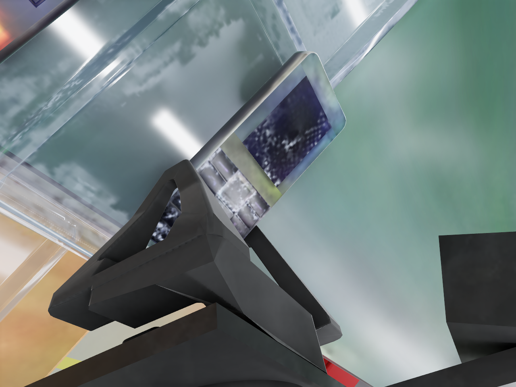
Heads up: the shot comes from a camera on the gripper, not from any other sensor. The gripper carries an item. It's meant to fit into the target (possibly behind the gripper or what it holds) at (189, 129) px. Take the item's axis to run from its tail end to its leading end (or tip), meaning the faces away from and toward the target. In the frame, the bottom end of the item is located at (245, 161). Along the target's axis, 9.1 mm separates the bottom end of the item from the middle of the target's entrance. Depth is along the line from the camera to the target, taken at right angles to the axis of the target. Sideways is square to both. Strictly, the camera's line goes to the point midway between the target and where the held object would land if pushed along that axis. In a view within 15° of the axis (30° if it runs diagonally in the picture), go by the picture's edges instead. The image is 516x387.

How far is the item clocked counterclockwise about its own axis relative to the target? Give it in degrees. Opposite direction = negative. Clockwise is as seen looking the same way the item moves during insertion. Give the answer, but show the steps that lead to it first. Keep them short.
Across its leading end, its midline runs from (167, 244) to (316, 86)
Matched to the target, that would run from (166, 243) to (316, 87)
So it's rolled about 1° counterclockwise
Answer: 1
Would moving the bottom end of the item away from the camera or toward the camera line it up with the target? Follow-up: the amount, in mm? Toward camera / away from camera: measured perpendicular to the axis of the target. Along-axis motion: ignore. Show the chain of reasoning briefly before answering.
Leading end at (245, 161), target at (189, 129)
Gap along the axis ≈ 9.1 mm
Pushed straight in, it lands at (237, 157)
Its miss has a component of 55.1 px away from the camera
Scale that way ≈ 1.6 px/mm
Offset = 55.1 / 1.6 = 34.4 mm
Answer: 34.4 mm toward
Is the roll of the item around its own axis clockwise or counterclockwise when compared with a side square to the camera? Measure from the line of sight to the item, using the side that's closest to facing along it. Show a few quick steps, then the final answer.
Across its leading end, its midline runs from (167, 244) to (316, 86)
Square to the camera, that would run from (194, 256) to (298, 62)
So it's rolled about 19° clockwise
Answer: clockwise
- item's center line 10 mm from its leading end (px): (255, 167)
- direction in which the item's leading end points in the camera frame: [-0.56, -0.36, 0.75]
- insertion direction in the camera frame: [-0.54, -0.35, 0.77]
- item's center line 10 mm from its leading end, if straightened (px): (254, 166)
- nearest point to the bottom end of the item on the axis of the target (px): (196, 133)
